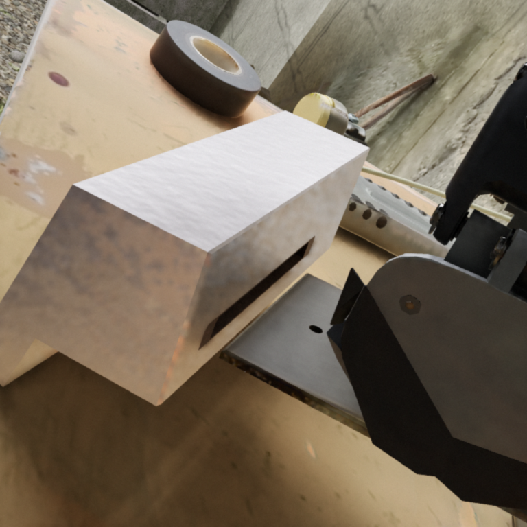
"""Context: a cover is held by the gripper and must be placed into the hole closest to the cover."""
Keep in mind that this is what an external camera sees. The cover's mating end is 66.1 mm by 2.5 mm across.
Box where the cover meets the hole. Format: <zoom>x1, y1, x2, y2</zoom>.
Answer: <zoom>80, 170, 330, 420</zoom>
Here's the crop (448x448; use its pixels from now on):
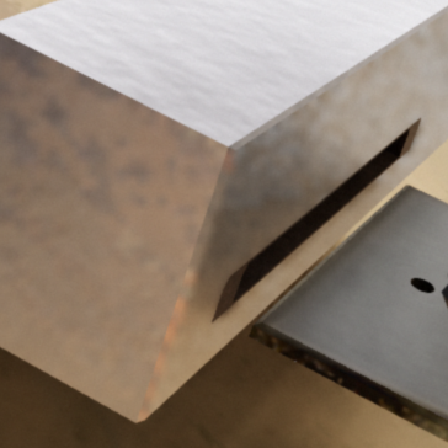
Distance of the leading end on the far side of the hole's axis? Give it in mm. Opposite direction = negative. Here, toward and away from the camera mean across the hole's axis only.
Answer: -0.2
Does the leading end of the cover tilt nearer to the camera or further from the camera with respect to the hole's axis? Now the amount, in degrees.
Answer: 0°
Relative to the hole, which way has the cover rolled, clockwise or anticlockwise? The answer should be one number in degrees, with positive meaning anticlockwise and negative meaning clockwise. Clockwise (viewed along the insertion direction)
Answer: -1
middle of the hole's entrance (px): (333, 203)
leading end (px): (337, 248)
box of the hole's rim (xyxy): [232, 127, 411, 302]
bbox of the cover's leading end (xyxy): [246, 181, 407, 335]
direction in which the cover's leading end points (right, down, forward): [-0.87, -0.44, 0.23]
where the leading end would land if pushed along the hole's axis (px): (316, 237)
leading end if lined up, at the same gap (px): (355, 214)
